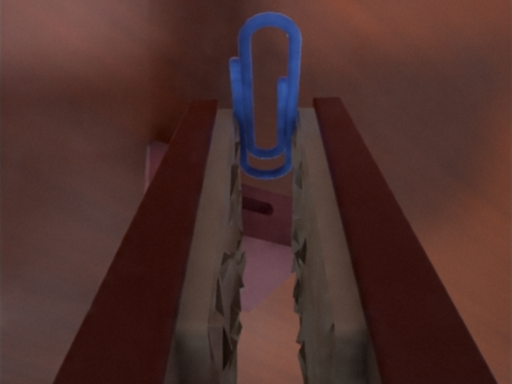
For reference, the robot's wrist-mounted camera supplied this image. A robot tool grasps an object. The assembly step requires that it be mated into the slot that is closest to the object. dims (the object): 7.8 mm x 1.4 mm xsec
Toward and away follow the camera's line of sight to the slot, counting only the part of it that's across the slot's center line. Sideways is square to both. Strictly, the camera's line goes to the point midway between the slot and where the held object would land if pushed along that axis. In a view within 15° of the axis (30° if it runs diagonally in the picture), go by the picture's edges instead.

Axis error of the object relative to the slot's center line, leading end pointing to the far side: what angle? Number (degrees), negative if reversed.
16
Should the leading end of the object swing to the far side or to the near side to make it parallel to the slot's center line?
near side
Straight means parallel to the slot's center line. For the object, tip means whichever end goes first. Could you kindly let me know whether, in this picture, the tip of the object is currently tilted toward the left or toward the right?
The tip is tilted toward the right.
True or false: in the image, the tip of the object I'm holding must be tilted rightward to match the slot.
False
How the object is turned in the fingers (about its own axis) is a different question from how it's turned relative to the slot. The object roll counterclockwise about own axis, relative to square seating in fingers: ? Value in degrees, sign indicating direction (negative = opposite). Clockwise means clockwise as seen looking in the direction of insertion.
-1
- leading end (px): (266, 177)
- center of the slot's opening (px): (247, 203)
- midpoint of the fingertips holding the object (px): (266, 183)
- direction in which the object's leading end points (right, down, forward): [0.03, 0.56, 0.83]
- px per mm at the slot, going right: 6.5
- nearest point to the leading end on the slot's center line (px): (267, 178)
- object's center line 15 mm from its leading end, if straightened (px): (319, 109)
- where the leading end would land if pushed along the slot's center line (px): (246, 202)
